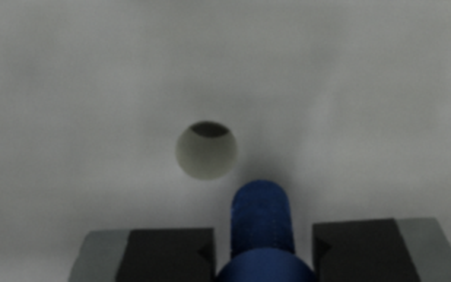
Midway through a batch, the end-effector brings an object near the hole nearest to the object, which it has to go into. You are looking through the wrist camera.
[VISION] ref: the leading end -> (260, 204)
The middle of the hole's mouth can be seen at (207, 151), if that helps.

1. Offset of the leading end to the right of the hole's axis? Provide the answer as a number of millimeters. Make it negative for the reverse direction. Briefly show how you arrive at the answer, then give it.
Leading end at (260, 204), hole at (207, 151)
Gap along the axis ≈ 2.9 mm
Pushed straight in, it lands at (259, 193)
Its miss has a component of 54.0 px right
Scale that way ≈ 6.91 px/mm
Offset = 54.0 / 6.91 = 7.8 mm
So: 7.8

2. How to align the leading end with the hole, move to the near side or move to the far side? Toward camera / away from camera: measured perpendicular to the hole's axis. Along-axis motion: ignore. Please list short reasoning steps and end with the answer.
Leading end at (260, 204), hole at (207, 151)
Gap along the axis ≈ 2.9 mm
Pushed straight in, it lands at (259, 193)
Its miss has a component of 41.1 px to the far side
Scale that way ≈ 6.42 px/mm
Offset = 41.1 / 6.42 = 6.4 mm
So: near side

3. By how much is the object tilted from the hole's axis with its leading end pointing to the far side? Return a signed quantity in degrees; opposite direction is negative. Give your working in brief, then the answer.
Leading end at (260, 204)
10 mm back along its center line: (262, 246)
If it were straight, that would be at (261, 247)
The difference has a component of 0.8 px to the near side
At about 7.14 px/mm, that's 0.8 / 7.14 = 0.1 mm
Its tail end leans asin(0.1 / 10) = 1° that way, so its leading end points to the far side
So: 1

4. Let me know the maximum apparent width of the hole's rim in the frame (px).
62 px

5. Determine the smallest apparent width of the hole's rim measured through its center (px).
57 px

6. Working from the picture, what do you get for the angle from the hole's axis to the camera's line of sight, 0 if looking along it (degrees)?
27°
